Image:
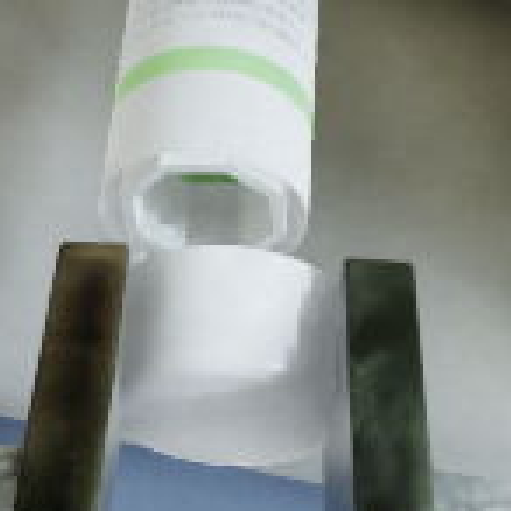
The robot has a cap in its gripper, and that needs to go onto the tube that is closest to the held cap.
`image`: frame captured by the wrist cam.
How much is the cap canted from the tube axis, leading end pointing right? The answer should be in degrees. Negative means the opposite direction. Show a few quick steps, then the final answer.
Leading end at (231, 303)
10 mm back along its center line: (224, 387)
If it were straight, that would be at (226, 383)
The difference has a component of 1.2 px left
At about 9.76 px/mm, that's 1.2 / 9.76 = 0.1 mm
Its back end leans asin(0.1 / 10) = 1° that way, so its leading end points right
Answer: 1
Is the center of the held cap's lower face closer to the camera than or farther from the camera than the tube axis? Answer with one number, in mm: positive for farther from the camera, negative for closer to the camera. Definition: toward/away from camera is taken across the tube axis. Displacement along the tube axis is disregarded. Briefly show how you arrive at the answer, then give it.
Leading end at (231, 303), tube at (203, 216)
Gap along the axis ≈ 15.0 mm
Pushed straight on, it lands at (238, 193)
Its miss has a component of 25.3 px closer to the camera
Scale that way ≈ 5.55 px/mm
Offset = 25.3 / 5.55 = 4.6 mm
Answer: -4.6
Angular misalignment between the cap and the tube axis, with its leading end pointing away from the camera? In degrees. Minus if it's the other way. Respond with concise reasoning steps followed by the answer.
Leading end at (231, 303)
10 mm back along its center line: (224, 387)
If it were straight, that would be at (226, 383)
The difference has a component of 5.0 px farther from the camera
At about 5.25 px/mm, that's 5.0 / 5.25 = 1.0 mm
Its back end leans asin(1.0 / 10) = 6° that way, so its leading end points closer to the camera
Answer: -6
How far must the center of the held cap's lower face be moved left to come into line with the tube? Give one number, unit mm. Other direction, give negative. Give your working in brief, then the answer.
Leading end at (231, 303), tube at (203, 216)
Gap along the axis ≈ 15.0 mm
Pushed straight on, it lands at (238, 193)
Its miss has a component of 33.4 px right
Scale that way ≈ 8.89 px/mm
Offset = 33.4 / 8.89 = 3.8 mm
Answer: 3.8
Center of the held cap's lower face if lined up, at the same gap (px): (194, 325)
